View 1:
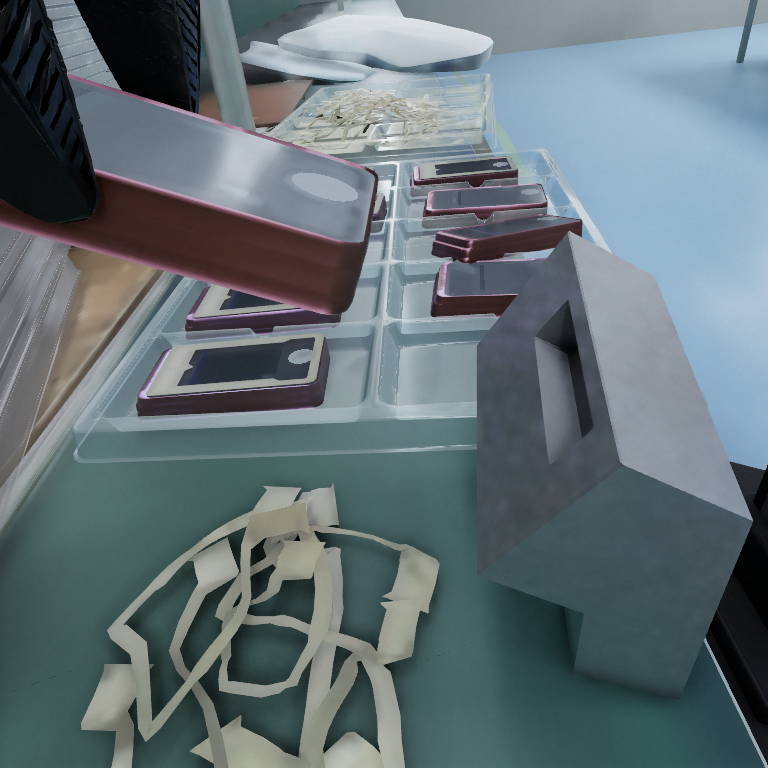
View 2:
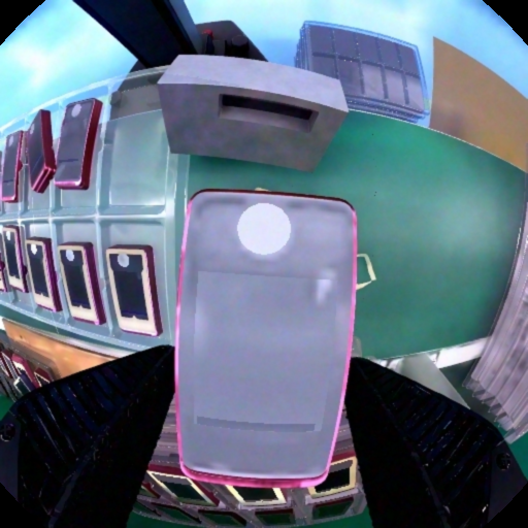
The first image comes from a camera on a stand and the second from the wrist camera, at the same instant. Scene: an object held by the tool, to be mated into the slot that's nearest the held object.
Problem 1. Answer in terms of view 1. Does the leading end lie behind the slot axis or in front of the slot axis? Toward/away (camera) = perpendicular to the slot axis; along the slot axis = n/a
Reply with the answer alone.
In front
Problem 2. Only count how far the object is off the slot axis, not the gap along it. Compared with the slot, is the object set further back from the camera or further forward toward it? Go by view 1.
Further forward
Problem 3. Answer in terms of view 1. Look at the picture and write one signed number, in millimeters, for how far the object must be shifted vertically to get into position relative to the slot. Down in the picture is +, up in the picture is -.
+11 mm
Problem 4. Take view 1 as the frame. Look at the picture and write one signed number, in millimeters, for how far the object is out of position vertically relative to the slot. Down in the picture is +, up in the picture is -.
-11 mm
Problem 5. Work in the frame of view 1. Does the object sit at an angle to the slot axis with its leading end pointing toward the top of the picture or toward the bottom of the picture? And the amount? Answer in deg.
Up, 9.1°
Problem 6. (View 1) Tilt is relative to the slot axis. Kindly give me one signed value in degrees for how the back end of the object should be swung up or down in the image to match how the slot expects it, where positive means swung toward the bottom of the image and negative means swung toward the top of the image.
-9.1°
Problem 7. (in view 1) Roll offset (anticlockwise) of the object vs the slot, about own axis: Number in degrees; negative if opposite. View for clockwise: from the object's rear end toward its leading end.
8.8
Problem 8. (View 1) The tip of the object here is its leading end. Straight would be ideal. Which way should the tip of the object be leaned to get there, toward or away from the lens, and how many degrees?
Away from the lens, 3.4°
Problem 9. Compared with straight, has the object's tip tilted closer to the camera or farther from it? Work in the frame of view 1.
Closer to the camera.
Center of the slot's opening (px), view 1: (559, 375)
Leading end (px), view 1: (366, 237)
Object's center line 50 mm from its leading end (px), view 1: (150, 174)
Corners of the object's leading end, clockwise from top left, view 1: (381, 173), (370, 246), (348, 318), (364, 231)
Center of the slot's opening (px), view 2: (267, 112)
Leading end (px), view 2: (272, 200)
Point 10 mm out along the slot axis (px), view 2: (265, 124)
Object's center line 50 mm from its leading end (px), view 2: (262, 354)
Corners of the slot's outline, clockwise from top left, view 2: (218, 93), (319, 112), (309, 133), (217, 118)
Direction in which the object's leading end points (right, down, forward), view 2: [0.07, -0.99, 0.11]
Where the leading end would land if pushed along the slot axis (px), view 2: (279, 92)
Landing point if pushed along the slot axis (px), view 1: (596, 348)
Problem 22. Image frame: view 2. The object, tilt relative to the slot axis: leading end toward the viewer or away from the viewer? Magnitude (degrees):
Toward, 9.7°
